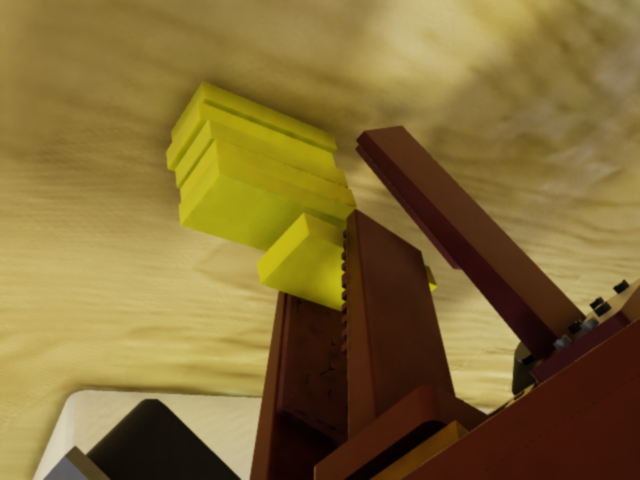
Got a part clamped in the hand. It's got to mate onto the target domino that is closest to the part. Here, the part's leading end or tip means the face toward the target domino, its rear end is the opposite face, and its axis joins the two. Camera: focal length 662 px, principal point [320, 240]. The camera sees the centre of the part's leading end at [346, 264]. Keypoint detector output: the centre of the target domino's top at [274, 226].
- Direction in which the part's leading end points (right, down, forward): [-0.20, -0.72, 0.67]
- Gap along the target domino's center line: 11.6 mm
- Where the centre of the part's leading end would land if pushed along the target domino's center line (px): [337, 231]
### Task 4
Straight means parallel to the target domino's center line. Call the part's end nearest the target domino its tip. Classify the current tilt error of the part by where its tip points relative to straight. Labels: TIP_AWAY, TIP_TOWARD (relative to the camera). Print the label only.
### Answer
TIP_AWAY
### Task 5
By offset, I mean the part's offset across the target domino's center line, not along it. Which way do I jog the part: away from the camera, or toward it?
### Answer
toward
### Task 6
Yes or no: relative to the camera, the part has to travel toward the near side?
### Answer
Yes
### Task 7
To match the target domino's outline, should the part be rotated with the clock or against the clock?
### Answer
against
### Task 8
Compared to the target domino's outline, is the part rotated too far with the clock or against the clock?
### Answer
with
